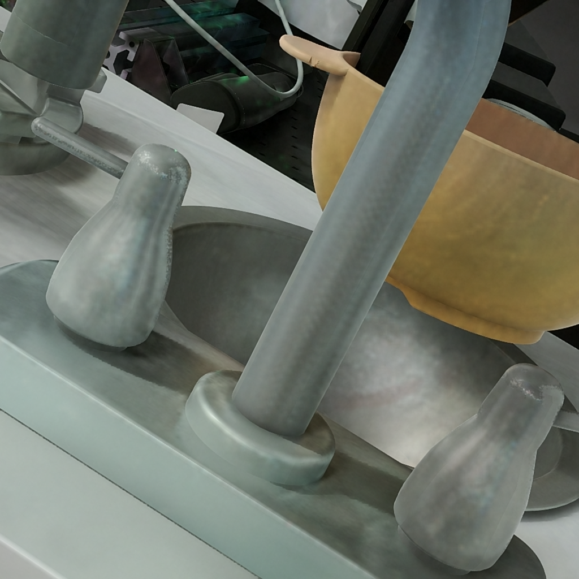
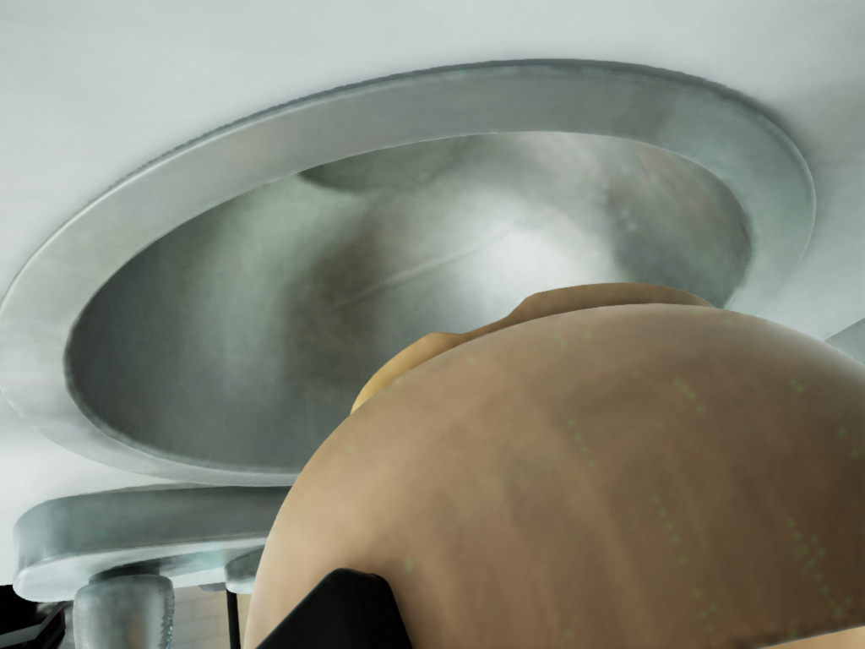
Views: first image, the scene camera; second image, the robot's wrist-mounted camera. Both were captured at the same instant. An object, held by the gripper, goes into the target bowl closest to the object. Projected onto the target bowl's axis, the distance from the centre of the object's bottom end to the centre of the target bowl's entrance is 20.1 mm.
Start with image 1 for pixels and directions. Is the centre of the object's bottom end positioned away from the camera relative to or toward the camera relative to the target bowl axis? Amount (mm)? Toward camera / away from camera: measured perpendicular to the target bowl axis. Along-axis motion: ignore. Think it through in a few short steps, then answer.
Image 1: leading end at x=434, y=289, target bowl at x=362, y=342
Image 2: leading end at x=540, y=399, target bowl at x=425, y=357
Let g be the gap along the axis, d the offset away from image 1's camera, and s the offset to the right in image 1
s ≈ 12.1 mm
In image 1 it looks 26.3 mm out along the axis: 0.93 g + 0.37 d - 0.01 s = 26.3
In image 2 it looks 12.8 mm out along the axis: 0.91 g - 0.37 d + 0.18 s = 12.8
Solving: g = 20.1 mm, d = 20.8 mm
=> away, 20.8 mm
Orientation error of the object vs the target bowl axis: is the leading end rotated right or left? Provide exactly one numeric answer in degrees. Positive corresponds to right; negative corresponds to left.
3
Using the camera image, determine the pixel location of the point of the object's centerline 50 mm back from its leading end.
x=501, y=149
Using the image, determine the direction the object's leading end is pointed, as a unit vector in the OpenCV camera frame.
[-0.40, 0.88, 0.26]
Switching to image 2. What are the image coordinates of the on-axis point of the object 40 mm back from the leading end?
x=605, y=609
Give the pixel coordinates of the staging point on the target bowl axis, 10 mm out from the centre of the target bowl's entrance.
x=434, y=399
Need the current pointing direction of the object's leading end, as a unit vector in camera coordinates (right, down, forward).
[-0.19, -0.81, 0.55]
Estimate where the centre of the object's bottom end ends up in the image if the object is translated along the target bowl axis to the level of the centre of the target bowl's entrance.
x=514, y=310
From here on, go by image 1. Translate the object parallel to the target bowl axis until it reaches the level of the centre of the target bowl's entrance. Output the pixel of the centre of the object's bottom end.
x=406, y=339
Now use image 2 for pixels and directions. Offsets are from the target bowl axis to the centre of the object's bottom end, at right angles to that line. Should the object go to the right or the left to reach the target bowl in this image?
The left
